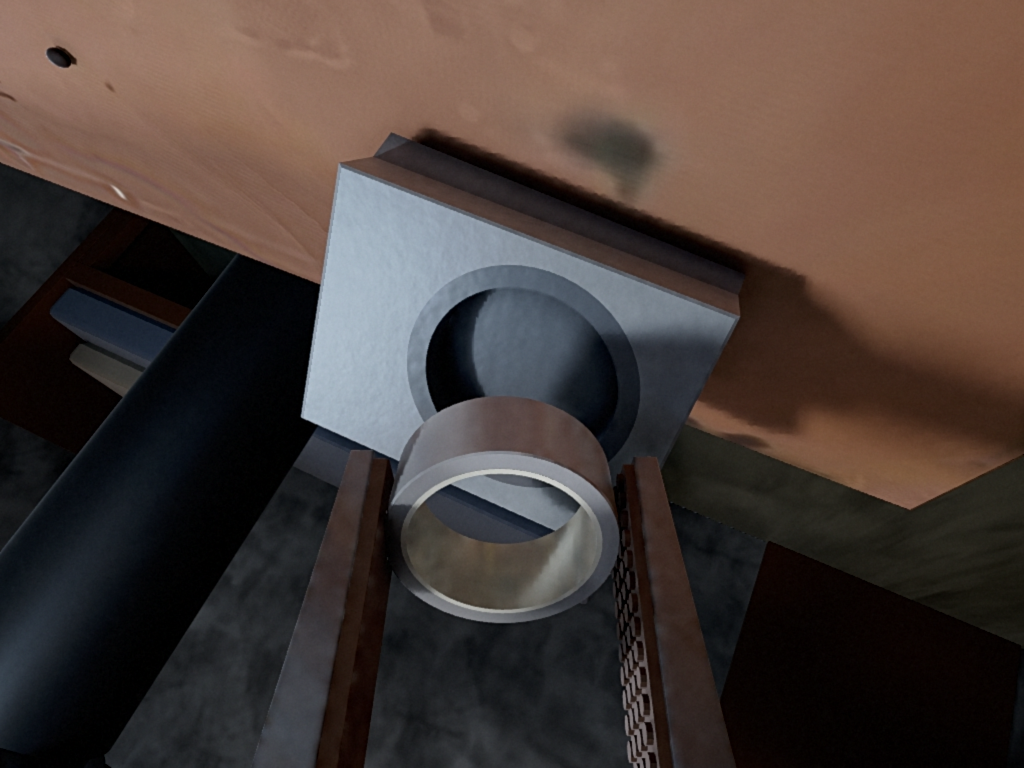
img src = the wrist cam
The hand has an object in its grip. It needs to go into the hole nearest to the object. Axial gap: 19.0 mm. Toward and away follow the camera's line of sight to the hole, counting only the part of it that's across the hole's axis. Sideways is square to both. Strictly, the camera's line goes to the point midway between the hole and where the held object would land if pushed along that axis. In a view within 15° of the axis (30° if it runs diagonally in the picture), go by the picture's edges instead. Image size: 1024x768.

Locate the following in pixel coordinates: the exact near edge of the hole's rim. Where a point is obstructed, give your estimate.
(565, 303)

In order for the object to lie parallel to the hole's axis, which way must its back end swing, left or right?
left

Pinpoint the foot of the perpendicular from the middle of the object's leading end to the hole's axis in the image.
(492, 421)

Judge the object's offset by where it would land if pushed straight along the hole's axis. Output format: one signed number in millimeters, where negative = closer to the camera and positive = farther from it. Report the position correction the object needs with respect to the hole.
-12.2

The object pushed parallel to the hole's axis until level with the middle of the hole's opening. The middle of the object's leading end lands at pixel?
(526, 441)

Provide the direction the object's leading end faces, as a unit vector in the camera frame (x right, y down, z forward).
[0.01, -0.53, 0.85]

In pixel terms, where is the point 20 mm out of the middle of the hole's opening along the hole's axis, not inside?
(490, 423)

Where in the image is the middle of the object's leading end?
(503, 483)

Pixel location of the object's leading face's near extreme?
(553, 404)

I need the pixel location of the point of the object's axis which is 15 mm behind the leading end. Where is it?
(501, 534)

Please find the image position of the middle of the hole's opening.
(517, 384)
